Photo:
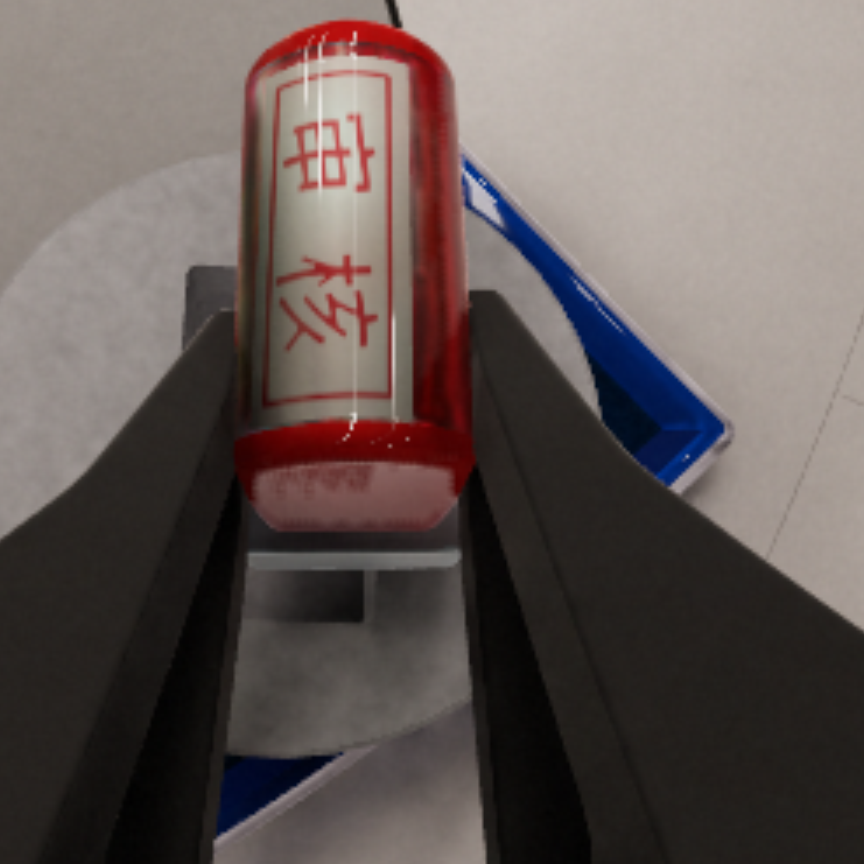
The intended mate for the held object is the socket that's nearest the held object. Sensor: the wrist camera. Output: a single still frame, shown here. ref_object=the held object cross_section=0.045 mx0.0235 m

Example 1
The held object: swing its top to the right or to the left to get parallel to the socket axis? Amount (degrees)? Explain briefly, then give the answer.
Leading end at [350, 385]
50 mm back along its center line: [352, 236]
If it were straight, that would be at [371, 258]
The difference has a component of 19.3 px to the left
At about 12.36 px/mm, that's 19.3 / 12.36 = 1.6 mm
Its top leans asin(1.6 / 50) = 2° that way, so its leading end points to the right
So: Right, 2 degrees
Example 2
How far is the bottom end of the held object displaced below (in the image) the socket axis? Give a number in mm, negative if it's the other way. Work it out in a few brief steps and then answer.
Leading end at [350, 385], socket at [275, 440]
Gap along the axis ≈ 8.1 mm
Pushed straight in, it lands at [348, 399]
Its miss has a component of 43.0 px toward the top of the picture
Scale that way ≈ 7.68 px/mm
Offset = 43.0 / 7.68 = 5.6 mm
So: -5.6
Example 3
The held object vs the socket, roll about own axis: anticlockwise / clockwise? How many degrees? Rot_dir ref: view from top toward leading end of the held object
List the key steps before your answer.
Across its leading end, its midline runs from [249, 385] to [451, 383]
Matched to the socket, that would run from [249, 383] to [451, 385]
So it's rolled about 1° anticlockwise
So: Anticlockwise, 1 degree
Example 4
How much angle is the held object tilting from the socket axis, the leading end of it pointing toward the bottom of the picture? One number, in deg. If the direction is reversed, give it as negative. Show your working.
Leading end at [350, 385]
50 mm back along its center line: [352, 236]
If it were straight, that would be at [371, 258]
The difference has a component of 21.4 px toward the top of the picture
At about 11.38 px/mm, that's 21.4 / 11.38 = 1.9 mm
Its top leans asin(1.9 / 50) = 2° that way, so its leading end points toward the bottom of the picture
So: 2
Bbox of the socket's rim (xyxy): [164, 264, 377, 623]
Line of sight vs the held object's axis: 14 degrees
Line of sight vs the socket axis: 10 degrees
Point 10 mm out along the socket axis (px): [274, 426]
